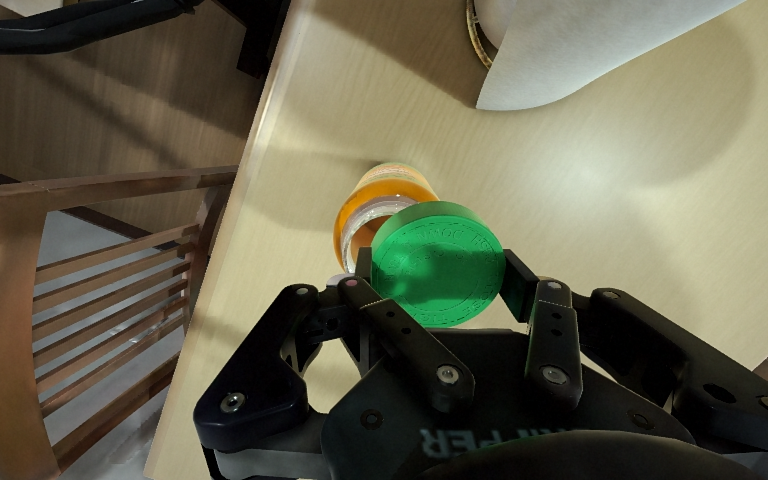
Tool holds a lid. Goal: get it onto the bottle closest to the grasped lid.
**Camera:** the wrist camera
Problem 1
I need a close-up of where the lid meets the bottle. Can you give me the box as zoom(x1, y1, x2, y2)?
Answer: zoom(340, 80, 600, 340)
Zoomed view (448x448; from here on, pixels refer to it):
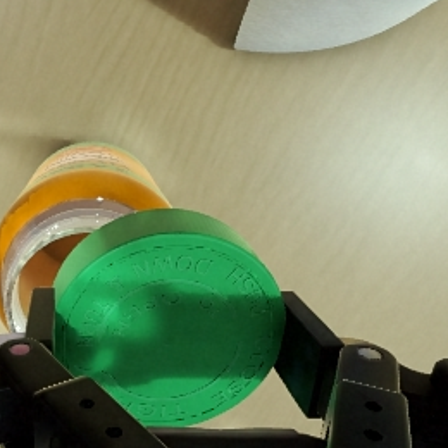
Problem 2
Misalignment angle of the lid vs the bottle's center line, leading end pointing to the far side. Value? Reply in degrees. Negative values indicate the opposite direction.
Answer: -9
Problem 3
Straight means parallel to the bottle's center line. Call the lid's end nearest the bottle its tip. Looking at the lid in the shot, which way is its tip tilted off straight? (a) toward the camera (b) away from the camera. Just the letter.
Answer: a
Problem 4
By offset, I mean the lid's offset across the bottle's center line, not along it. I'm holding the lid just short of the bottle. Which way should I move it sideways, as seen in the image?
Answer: Left.
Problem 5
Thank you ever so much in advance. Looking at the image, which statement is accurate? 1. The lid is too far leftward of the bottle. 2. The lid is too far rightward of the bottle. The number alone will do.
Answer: 2
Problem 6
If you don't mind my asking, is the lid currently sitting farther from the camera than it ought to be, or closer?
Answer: closer
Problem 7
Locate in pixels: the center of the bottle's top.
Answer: (90, 310)
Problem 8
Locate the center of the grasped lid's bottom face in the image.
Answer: (157, 310)
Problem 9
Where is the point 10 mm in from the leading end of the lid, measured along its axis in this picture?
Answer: (162, 327)
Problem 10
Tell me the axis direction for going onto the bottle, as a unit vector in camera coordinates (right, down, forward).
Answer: [0.02, -0.32, 0.95]
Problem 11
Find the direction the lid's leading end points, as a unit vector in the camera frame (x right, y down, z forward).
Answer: [-0.03, -0.46, 0.89]
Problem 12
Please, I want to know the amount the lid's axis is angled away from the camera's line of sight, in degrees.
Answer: 33
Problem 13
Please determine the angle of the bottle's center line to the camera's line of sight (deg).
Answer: 23
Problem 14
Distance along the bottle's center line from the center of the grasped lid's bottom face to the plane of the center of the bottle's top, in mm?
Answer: 16.8 mm
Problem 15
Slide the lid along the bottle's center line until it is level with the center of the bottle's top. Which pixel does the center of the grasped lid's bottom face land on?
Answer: (151, 292)
